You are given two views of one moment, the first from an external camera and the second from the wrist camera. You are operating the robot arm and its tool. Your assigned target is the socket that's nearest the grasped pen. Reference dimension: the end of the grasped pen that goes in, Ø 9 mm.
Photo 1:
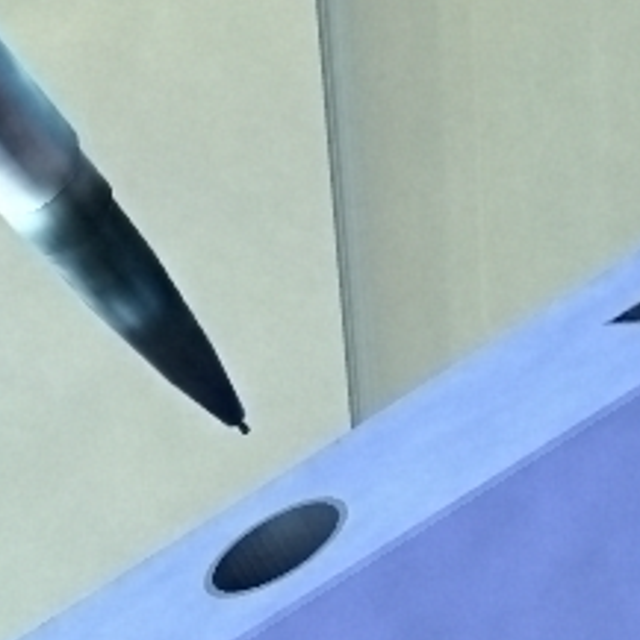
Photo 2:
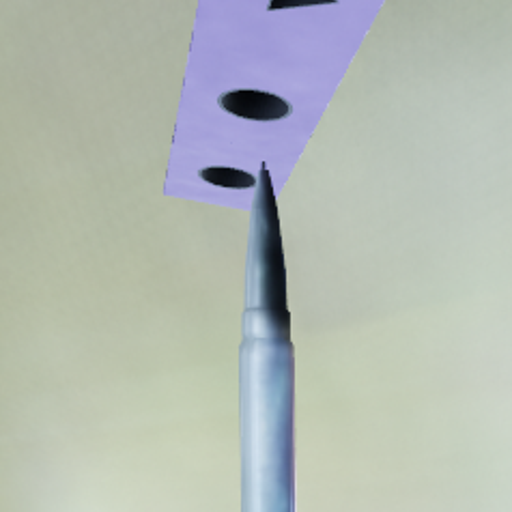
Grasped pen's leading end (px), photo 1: (246, 431)
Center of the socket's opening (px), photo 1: (275, 547)
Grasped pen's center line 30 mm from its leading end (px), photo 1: (33, 171)
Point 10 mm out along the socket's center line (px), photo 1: (210, 443)
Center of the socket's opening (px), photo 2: (254, 105)
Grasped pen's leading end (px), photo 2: (263, 161)
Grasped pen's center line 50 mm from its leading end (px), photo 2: (267, 463)
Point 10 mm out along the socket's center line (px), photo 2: (243, 161)
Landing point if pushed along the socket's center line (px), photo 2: (275, 102)
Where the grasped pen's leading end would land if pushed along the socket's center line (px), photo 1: (314, 540)
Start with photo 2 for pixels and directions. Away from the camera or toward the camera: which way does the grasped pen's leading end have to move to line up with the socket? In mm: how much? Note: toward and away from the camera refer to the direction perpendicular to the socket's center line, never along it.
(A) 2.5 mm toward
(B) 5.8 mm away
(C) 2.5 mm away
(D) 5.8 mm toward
C
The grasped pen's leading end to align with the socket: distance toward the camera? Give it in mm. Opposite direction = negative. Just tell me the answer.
-2.5
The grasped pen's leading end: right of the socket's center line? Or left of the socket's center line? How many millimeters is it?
Right, 3.2 mm
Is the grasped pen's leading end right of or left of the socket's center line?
Right
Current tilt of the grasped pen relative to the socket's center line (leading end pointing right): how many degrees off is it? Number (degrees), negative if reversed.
-12
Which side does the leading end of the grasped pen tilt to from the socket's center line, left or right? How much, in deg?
Left, 12 deg
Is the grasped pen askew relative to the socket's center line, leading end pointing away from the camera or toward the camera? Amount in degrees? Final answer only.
Toward, 7 deg
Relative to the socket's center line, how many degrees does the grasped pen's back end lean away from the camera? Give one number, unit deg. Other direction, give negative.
7
